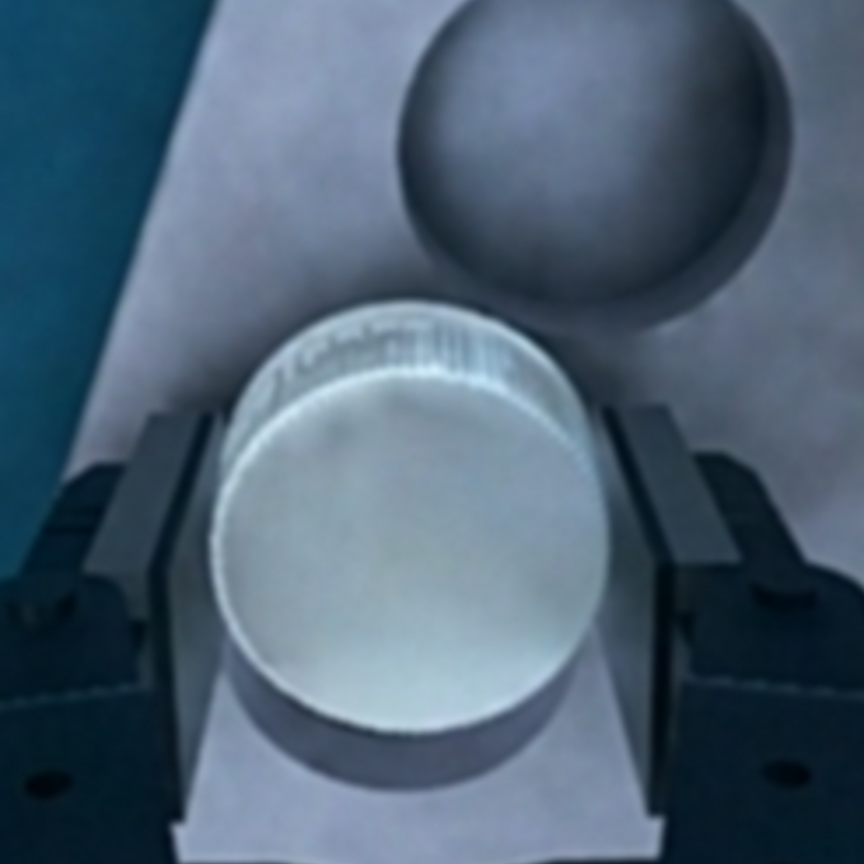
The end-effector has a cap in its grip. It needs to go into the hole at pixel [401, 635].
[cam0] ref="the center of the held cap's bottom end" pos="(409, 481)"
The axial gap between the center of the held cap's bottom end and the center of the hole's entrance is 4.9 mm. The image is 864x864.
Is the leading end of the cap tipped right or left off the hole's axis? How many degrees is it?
Right, 0.8°
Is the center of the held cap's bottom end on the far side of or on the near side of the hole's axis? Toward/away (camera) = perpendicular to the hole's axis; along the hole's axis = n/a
Near side
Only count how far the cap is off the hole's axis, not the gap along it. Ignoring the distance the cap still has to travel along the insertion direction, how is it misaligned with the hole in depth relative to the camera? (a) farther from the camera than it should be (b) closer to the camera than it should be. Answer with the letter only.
b
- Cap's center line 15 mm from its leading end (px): (409, 546)
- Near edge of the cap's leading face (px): (403, 300)
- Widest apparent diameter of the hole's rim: 360 px
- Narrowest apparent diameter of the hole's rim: 321 px
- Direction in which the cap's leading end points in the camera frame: [0.02, -0.28, 0.96]
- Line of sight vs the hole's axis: 28.8°
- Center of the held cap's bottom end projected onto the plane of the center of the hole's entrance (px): (408, 462)
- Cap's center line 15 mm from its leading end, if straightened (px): (412, 548)
